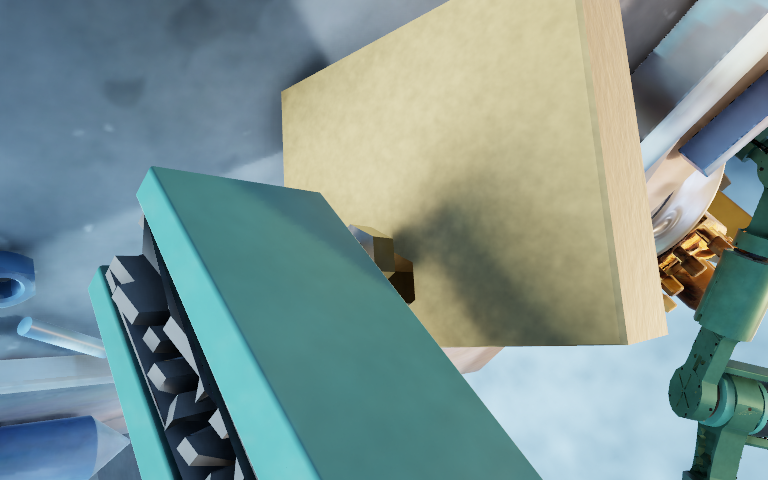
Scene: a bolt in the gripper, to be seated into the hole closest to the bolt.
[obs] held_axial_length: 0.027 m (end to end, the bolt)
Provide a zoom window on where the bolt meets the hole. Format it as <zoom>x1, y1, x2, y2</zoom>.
<zoom>290, 170, 490, 370</zoom>
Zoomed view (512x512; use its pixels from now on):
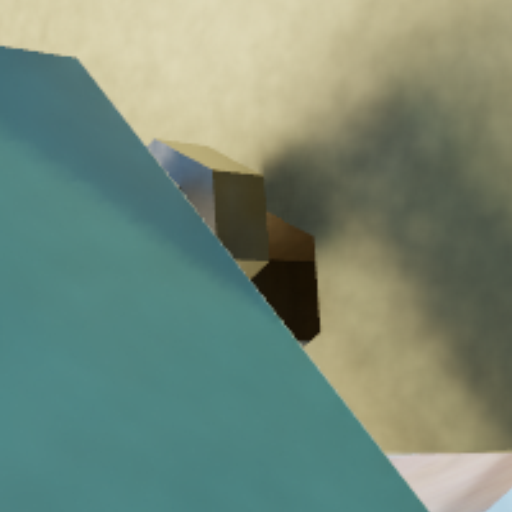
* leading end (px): (211, 227)
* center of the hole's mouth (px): (252, 292)
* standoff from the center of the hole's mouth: 7.1 mm
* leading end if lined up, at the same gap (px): (185, 290)
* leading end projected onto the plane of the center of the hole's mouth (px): (278, 232)
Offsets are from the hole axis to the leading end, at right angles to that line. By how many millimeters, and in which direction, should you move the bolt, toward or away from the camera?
2.1 mm away from the camera
